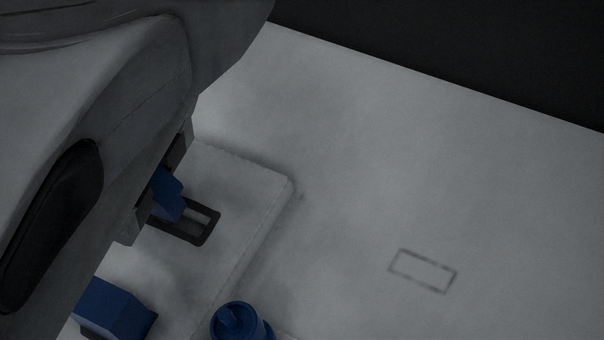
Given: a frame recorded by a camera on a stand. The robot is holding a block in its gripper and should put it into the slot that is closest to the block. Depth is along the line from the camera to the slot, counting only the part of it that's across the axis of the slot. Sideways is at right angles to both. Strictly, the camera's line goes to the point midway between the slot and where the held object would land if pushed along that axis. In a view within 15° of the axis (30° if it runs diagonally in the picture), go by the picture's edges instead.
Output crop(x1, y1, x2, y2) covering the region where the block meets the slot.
crop(70, 120, 240, 290)
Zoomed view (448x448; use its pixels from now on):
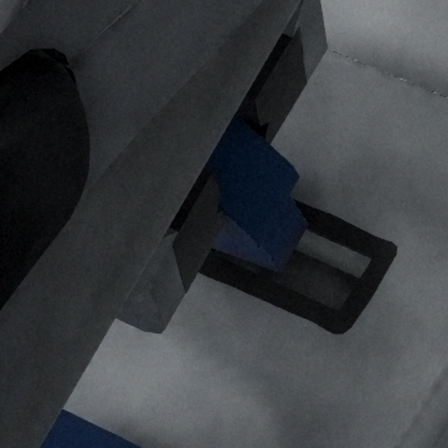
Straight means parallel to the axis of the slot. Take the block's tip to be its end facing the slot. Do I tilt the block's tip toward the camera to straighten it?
Yes.
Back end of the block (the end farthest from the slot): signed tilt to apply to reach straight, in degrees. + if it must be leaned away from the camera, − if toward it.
3.3°
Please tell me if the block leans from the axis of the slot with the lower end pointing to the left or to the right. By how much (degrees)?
Left, 3.5°
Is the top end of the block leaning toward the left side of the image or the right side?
Right side
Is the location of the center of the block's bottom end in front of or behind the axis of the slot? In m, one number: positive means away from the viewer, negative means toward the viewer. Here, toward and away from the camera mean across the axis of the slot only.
0.0063
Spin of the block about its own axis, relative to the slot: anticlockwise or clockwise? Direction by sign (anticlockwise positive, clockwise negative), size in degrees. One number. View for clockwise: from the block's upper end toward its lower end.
5.4
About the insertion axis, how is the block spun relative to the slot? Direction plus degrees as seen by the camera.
CCW 5.4°
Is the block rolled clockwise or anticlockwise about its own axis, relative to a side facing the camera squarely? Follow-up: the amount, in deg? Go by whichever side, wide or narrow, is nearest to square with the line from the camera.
Anticlockwise, 31.3°
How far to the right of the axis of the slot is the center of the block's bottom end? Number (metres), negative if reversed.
-0.0034
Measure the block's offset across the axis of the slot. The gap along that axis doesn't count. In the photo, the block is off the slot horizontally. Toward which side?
The left side
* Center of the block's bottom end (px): (226, 224)
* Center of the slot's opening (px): (290, 254)
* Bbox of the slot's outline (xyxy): [208, 198, 374, 312]
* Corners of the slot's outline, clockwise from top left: (243, 198), (374, 257), (339, 312), (208, 252)
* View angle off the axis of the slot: 36.1°
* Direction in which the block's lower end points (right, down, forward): [0.21, 0.49, 0.85]
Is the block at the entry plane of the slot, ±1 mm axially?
No
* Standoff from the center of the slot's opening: 0.0038 m
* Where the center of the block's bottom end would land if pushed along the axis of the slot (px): (239, 239)
